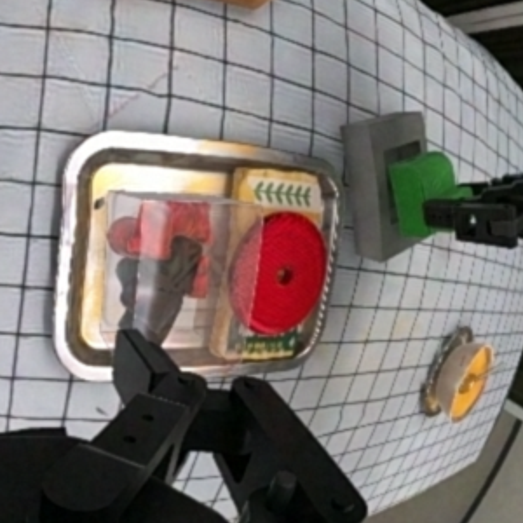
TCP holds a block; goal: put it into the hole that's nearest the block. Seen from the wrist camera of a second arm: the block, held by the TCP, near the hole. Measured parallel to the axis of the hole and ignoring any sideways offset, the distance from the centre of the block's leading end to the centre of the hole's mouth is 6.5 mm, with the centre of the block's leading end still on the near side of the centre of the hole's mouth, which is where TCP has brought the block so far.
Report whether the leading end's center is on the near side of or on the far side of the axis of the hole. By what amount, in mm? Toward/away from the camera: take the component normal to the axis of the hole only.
Hard to tell from this view: somewhere between 6.0 mm to the near side and 7.0 mm to the far side. I'd look again from closer, or from another side.
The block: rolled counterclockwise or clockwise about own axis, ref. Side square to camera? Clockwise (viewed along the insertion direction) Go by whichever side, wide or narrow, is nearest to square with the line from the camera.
Counterclockwise
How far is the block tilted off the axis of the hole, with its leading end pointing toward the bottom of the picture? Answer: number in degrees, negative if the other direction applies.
8
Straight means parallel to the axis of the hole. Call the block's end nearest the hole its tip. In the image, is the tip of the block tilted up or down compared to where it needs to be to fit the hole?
down
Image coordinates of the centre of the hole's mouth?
[406, 181]
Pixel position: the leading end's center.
[412, 193]
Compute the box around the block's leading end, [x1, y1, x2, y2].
[387, 152, 433, 237]
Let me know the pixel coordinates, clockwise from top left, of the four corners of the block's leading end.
[387, 165], [421, 152], [433, 218], [400, 237]
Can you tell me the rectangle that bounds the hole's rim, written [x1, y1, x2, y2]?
[382, 139, 426, 225]
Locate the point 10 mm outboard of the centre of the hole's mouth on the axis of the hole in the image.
[414, 182]
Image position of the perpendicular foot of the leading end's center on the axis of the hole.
[411, 181]
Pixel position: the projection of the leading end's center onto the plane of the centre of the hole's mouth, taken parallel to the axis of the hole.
[407, 192]
